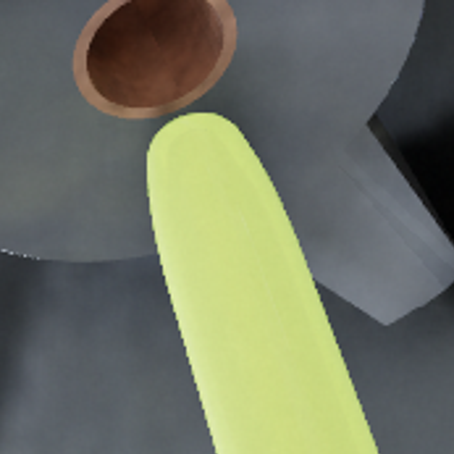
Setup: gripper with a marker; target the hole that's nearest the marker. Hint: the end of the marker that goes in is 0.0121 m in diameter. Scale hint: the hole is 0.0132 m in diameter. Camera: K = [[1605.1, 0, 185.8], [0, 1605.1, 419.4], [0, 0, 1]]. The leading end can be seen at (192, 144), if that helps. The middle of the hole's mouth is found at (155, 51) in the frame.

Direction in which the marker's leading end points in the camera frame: [-0.23, -0.79, 0.57]
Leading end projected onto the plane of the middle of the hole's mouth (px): (176, 111)
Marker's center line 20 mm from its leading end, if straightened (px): (263, 295)
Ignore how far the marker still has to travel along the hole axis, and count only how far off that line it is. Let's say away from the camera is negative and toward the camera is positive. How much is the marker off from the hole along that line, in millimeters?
-8 mm
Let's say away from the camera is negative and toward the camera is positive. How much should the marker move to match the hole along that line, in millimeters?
+8 mm
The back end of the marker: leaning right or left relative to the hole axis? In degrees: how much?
Left, 5 deg
